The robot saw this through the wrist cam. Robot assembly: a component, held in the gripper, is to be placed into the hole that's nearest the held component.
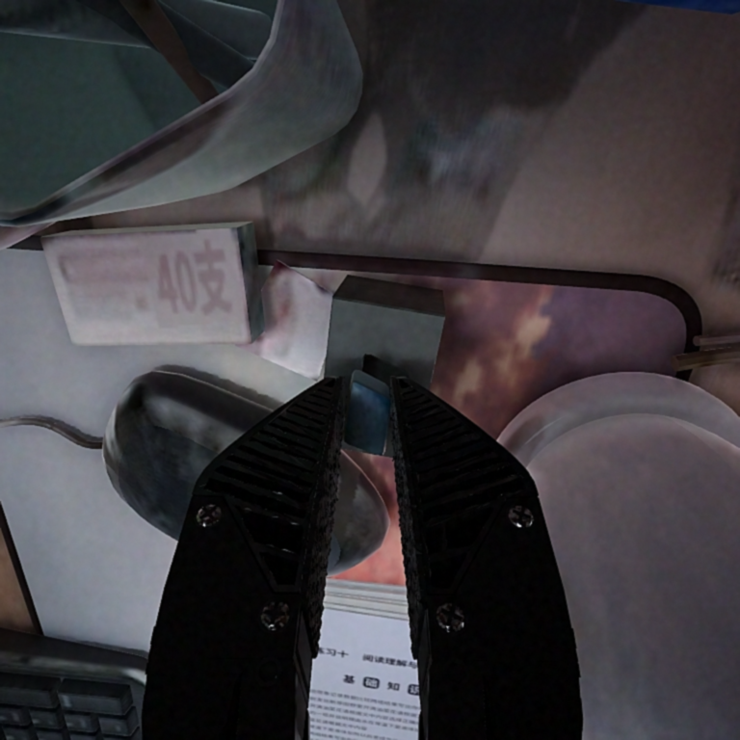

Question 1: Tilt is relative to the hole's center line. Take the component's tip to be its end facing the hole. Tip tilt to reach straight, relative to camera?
12° toward the camera.

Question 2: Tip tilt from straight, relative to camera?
12° away from the camera.

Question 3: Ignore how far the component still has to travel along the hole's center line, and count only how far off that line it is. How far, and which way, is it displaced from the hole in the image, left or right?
4 mm left

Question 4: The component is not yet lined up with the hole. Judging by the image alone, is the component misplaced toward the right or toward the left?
Toward the left

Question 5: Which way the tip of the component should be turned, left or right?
It should be turned to the right.
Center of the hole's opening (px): (383, 393)
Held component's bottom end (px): (368, 403)
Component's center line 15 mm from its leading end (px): (367, 419)
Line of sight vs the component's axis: 17 deg
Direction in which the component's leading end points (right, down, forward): [0.01, -0.23, 0.97]
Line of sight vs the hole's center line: 27 deg
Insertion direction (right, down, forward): [0.11, -0.40, 0.91]
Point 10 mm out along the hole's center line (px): (380, 407)
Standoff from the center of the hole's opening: 8 mm
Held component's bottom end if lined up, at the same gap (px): (380, 404)
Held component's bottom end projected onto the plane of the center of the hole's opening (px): (371, 391)
